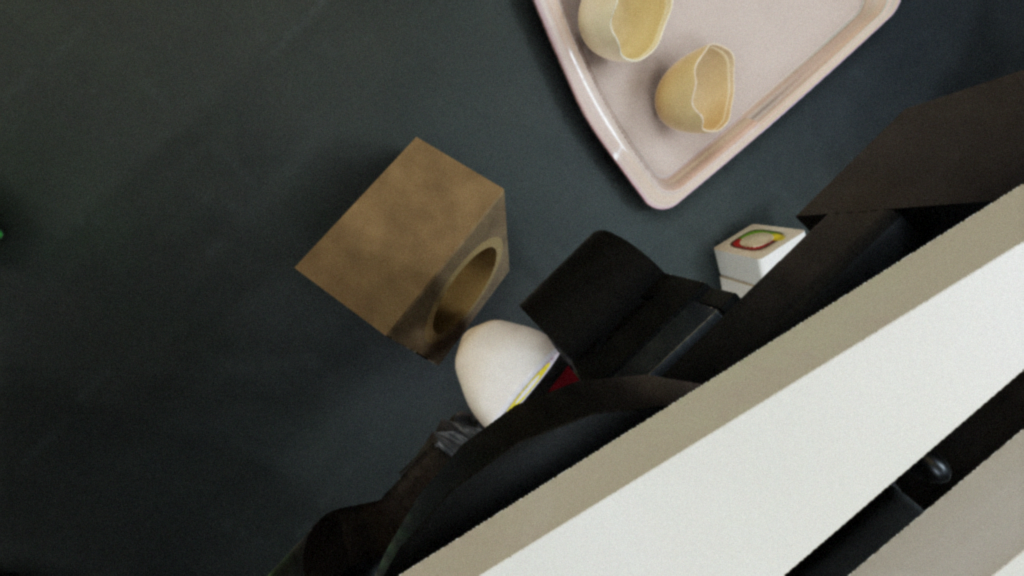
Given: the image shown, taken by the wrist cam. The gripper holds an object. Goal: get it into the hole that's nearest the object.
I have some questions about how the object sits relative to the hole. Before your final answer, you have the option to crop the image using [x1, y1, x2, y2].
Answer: [300, 190, 550, 440]
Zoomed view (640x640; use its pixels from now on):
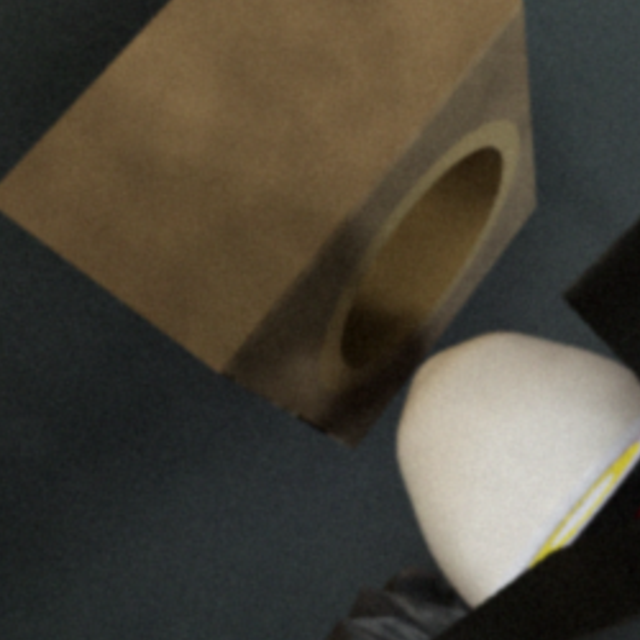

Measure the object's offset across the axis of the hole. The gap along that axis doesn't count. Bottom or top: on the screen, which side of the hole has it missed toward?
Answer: bottom

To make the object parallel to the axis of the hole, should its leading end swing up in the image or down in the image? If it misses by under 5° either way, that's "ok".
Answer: Down

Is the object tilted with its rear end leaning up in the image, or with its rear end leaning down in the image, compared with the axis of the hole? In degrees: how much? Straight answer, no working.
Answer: Down, 6.4°

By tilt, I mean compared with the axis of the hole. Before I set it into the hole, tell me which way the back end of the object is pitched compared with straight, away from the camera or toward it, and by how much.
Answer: Toward the camera by 4.7°

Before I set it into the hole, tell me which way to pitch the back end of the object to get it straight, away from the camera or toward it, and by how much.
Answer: Away from the camera by 4.7°
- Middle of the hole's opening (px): (426, 259)
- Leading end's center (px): (423, 366)
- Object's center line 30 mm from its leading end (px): (575, 503)
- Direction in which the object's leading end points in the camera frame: [-0.74, -0.61, 0.28]
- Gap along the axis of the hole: 9.3 mm
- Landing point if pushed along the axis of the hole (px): (374, 331)
